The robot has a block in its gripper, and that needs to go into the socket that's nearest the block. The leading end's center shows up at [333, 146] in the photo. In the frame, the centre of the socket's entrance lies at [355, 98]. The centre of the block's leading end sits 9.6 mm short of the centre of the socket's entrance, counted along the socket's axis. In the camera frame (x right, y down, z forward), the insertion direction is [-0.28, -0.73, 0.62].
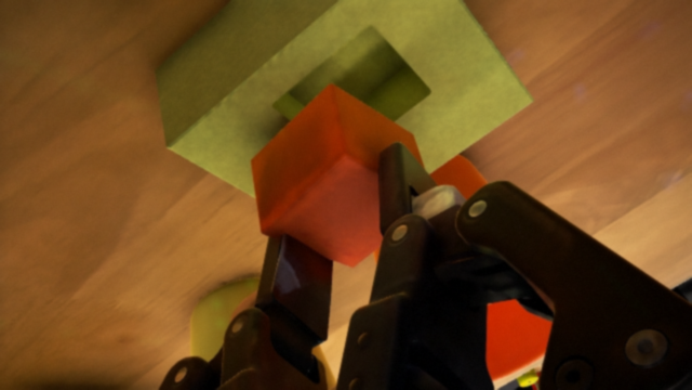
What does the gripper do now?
Swing the block's back end 6° to the right, pivoting on its leading end. Twist it 10° clockwise, as seen from its back end. Move the block 11.9 mm to the right and 5.6 mm toward the viewer. Then slide it straight in.
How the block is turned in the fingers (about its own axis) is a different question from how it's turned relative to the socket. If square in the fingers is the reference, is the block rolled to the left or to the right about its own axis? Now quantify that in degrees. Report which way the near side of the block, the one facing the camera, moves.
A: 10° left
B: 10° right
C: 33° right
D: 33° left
A
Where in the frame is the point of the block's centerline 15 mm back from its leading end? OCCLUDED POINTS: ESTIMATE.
[341, 183]
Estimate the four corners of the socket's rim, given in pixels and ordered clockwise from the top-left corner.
[269, 105], [370, 22], [434, 91], [343, 160]
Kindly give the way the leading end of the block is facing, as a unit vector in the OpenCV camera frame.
[-0.18, -0.77, 0.62]
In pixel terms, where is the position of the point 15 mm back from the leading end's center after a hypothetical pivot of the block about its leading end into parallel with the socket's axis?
[346, 181]
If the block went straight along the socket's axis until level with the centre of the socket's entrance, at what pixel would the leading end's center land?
[325, 125]
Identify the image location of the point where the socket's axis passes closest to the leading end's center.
[364, 119]
